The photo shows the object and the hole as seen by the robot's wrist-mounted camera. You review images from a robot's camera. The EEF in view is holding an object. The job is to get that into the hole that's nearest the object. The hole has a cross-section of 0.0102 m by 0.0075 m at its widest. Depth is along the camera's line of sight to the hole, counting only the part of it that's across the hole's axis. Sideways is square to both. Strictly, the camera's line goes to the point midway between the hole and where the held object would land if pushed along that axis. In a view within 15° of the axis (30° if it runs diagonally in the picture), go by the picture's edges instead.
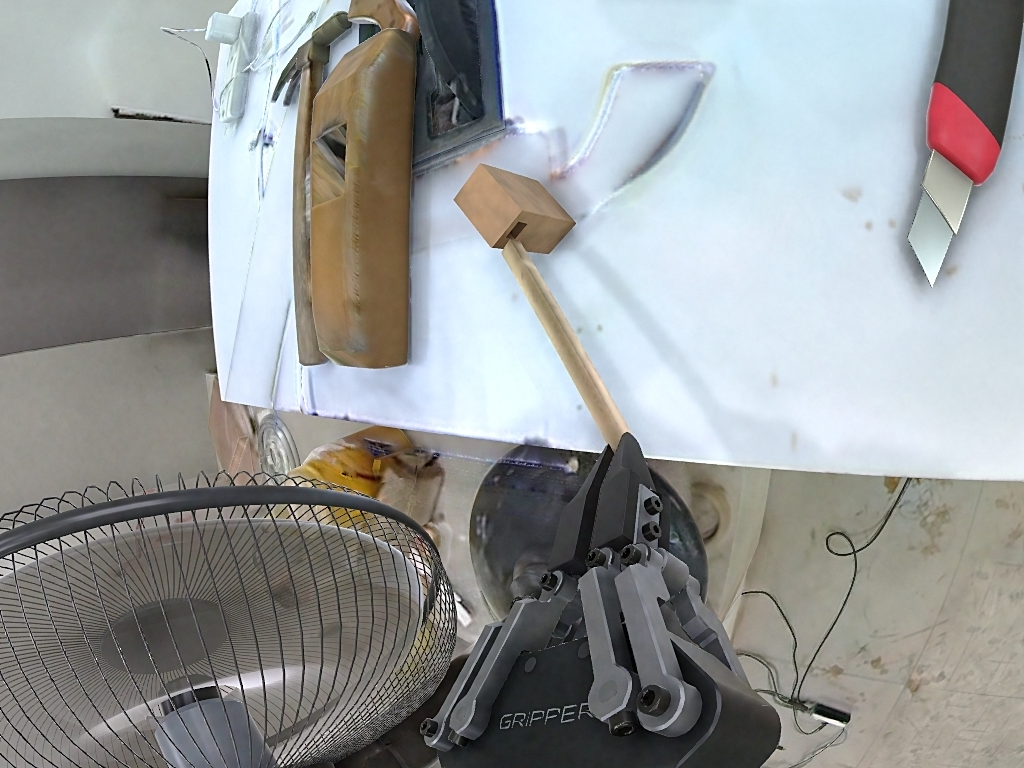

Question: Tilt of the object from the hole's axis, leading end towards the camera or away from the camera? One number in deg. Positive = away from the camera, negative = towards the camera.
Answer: 8
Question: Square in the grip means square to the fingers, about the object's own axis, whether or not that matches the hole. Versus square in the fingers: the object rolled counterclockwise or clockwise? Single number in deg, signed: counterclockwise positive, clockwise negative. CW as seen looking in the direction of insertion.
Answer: 9
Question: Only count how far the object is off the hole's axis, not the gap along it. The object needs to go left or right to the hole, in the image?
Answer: Right
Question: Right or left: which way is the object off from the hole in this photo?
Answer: It's off to the left.
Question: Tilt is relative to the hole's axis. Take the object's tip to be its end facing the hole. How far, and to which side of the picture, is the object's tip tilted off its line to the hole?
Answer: 6° to the right
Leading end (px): (510, 246)
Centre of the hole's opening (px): (516, 230)
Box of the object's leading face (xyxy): [500, 239, 519, 253]
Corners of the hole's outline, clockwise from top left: (518, 221), (528, 223), (514, 239), (505, 237)
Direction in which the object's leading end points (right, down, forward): [-0.41, -0.83, 0.37]
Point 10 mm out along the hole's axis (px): (528, 245)
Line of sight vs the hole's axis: 61°
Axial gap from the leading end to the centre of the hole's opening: 4 mm
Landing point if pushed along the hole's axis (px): (505, 241)
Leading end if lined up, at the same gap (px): (521, 236)
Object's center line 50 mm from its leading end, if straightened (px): (574, 329)
